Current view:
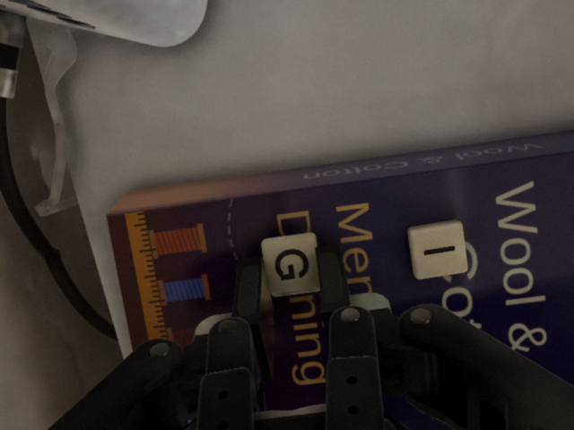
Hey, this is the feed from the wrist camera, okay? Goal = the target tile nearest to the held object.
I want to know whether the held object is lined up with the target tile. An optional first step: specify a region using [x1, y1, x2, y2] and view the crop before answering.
[210, 190, 330, 310]
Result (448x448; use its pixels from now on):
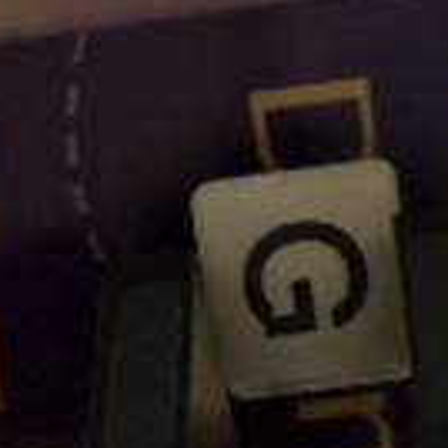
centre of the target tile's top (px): [312, 297]
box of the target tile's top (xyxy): [199, 188, 424, 405]
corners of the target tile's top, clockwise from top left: [199, 215], [396, 188], [424, 379], [229, 405]
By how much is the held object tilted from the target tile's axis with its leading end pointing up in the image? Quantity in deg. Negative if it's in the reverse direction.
-6
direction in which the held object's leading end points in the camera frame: [0.04, -0.06, 1.00]
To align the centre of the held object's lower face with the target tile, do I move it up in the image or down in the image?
down
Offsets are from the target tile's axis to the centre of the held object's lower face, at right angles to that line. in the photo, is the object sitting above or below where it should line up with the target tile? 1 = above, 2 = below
1
